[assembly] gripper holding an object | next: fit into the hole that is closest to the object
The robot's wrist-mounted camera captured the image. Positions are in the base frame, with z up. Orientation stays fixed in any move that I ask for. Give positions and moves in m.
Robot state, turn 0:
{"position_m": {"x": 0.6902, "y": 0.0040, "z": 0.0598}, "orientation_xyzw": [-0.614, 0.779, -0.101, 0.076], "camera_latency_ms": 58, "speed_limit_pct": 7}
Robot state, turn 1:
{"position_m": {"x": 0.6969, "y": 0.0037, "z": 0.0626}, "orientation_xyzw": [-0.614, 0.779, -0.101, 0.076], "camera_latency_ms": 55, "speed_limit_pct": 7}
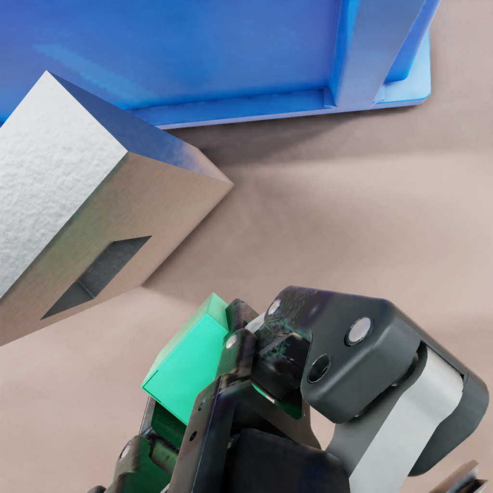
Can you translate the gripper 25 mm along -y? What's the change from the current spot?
{"x": 0.0000, "y": -0.0250, "z": 0.0000}

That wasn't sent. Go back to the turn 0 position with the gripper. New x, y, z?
{"x": 0.6902, "y": 0.0040, "z": 0.0598}
